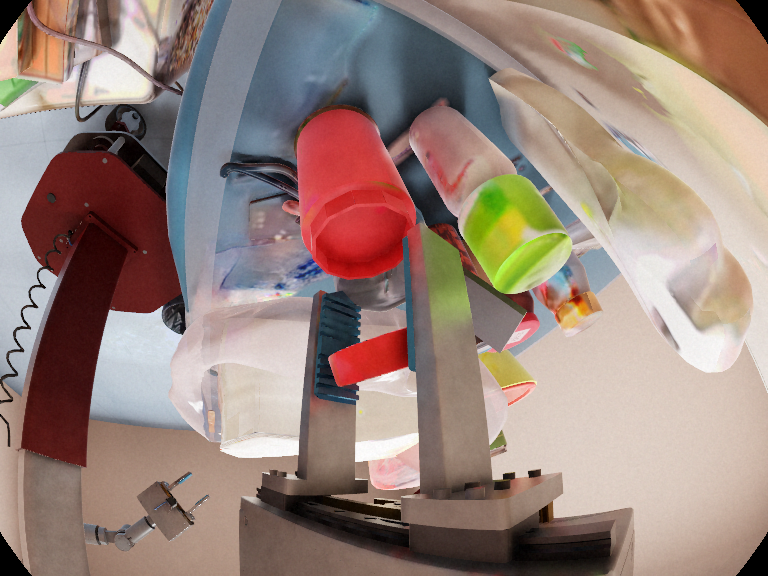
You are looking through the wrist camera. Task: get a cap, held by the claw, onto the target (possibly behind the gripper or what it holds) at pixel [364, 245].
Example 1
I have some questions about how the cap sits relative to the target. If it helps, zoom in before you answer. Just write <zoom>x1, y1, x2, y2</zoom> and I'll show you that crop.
<zoom>220, 140, 520, 440</zoom>
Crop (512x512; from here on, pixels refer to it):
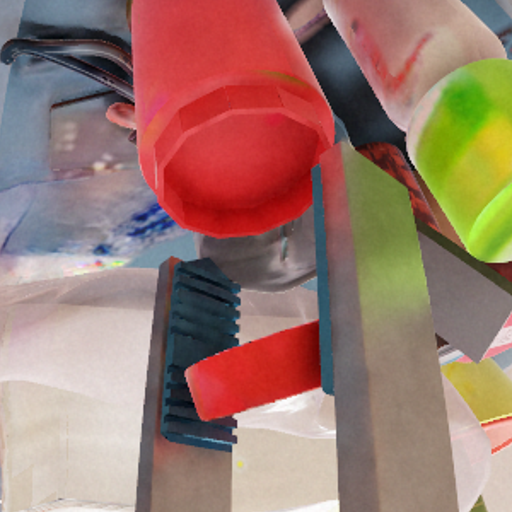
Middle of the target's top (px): (247, 179)
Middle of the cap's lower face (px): (287, 339)
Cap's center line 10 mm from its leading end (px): (301, 382)
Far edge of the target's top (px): (261, 233)
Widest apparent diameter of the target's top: 180 px
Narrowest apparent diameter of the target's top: 125 px
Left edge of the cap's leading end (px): (185, 370)
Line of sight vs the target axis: 46.6 degrees
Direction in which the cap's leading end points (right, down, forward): [-0.31, -0.92, 0.24]
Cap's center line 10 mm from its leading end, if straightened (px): (298, 379)
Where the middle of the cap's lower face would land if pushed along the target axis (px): (257, 231)

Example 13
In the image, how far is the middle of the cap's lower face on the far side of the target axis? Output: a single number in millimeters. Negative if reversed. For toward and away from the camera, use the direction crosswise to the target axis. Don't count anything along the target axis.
19

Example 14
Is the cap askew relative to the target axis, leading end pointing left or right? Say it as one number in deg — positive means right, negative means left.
-2.6

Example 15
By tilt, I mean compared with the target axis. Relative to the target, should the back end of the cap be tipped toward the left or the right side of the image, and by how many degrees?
Toward the left side, 2.6 degrees

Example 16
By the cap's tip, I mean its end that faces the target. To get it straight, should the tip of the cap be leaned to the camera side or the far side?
Lean it 21.3° to the far side.
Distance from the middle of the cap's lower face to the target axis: 19 mm
